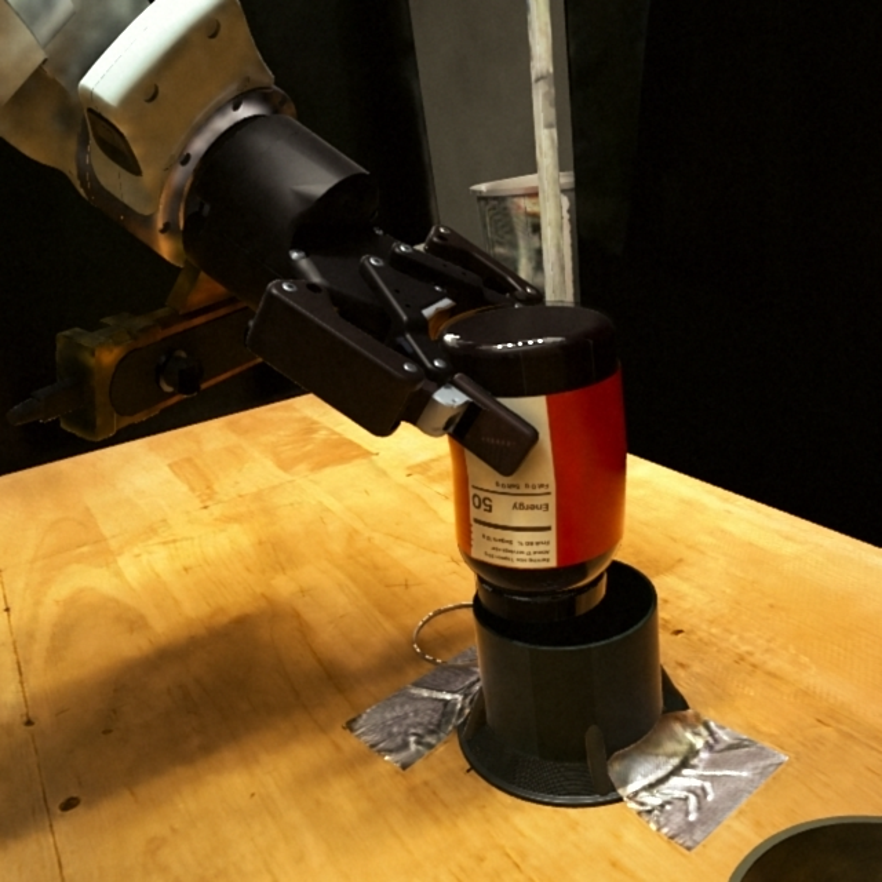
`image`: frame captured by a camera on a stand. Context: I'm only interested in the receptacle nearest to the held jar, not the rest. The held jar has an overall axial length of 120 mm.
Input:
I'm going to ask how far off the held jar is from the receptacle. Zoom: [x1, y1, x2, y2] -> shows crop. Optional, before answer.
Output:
[300, 190, 790, 680]
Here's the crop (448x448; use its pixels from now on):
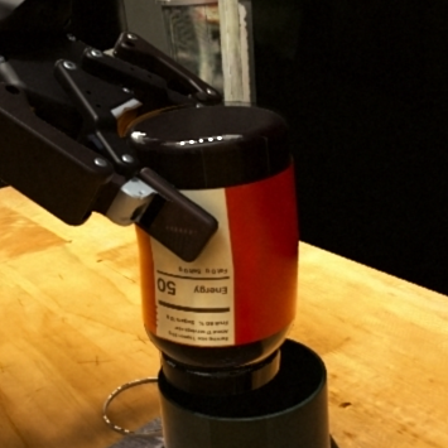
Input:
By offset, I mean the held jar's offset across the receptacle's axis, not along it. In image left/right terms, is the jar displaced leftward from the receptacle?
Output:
Yes
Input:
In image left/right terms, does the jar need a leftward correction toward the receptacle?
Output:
No
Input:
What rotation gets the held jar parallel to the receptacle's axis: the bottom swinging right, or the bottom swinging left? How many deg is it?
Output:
right, 1 deg
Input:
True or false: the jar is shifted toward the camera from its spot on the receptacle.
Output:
False
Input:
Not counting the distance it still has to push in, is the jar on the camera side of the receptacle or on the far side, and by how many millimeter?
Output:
On the far side, 2.3 mm.
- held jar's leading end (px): (219, 363)
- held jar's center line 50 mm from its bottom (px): (212, 267)
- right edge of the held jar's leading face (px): (279, 360)
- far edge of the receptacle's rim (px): (236, 334)
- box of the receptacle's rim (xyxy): [160, 333, 323, 417]
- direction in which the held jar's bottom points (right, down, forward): [0.10, 0.93, 0.35]
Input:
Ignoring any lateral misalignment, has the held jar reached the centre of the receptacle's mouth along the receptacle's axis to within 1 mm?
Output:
no
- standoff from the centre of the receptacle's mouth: 3.9 mm
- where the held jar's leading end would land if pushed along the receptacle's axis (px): (220, 370)
